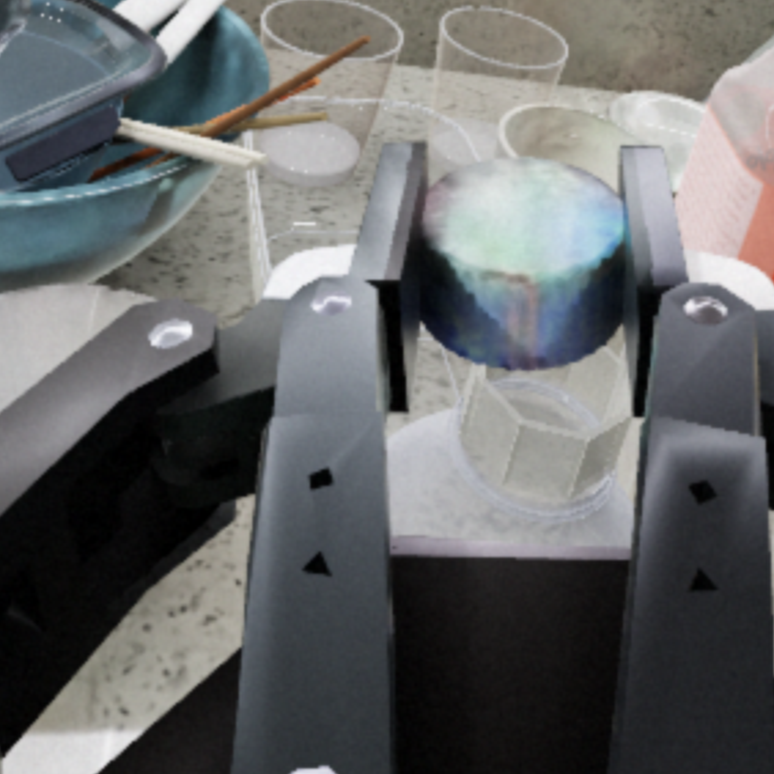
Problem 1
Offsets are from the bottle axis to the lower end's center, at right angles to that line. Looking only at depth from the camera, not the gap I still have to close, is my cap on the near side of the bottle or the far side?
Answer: It's on the near side.
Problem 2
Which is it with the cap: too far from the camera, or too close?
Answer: Too close to the camera, 4.7 mm.
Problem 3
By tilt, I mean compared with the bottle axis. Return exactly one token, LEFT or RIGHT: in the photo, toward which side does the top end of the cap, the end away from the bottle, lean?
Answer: LEFT
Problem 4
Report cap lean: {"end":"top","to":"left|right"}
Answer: {"end":"top","to":"left"}
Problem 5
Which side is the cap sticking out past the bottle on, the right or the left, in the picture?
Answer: left
